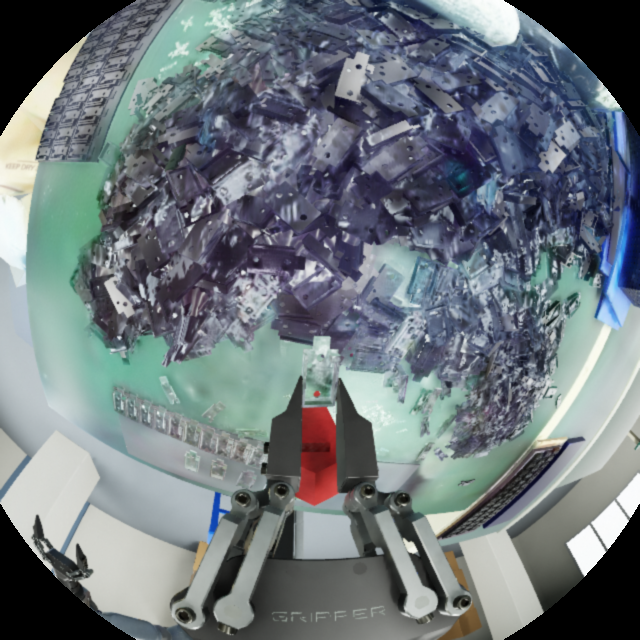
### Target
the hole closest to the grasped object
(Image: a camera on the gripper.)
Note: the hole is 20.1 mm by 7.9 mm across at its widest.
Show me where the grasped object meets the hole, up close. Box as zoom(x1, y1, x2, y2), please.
zoom(230, 300, 410, 480)
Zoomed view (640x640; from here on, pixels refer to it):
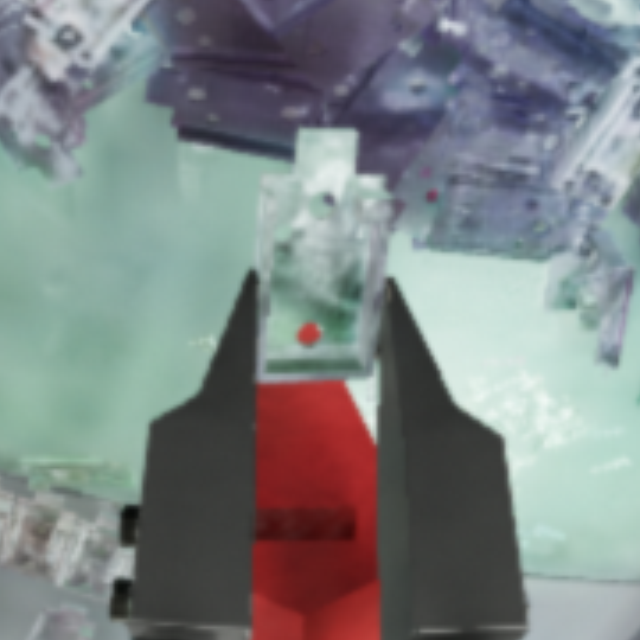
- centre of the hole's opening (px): (300, 523)
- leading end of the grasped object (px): (310, 371)
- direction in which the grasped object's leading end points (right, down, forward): [-0.09, 0.99, 0.14]

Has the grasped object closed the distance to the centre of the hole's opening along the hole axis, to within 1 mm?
no
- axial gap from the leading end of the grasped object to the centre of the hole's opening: 32.6 mm
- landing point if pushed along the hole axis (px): (306, 510)

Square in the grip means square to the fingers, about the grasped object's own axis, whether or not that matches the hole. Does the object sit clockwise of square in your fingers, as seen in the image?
No

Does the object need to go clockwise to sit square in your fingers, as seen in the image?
Yes

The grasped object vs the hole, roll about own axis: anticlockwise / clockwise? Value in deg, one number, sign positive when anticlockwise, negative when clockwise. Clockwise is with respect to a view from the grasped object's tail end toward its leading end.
10

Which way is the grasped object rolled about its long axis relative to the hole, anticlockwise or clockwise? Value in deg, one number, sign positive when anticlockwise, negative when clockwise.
10

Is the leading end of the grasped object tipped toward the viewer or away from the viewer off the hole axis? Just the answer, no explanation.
toward

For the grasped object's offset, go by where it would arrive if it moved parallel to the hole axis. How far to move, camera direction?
3.1 mm toward the camera.

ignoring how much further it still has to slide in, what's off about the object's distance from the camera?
it's too far

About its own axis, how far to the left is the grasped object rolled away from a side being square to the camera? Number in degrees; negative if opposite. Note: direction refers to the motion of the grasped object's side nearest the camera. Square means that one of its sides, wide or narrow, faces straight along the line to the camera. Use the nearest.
-15
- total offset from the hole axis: 3.2 mm
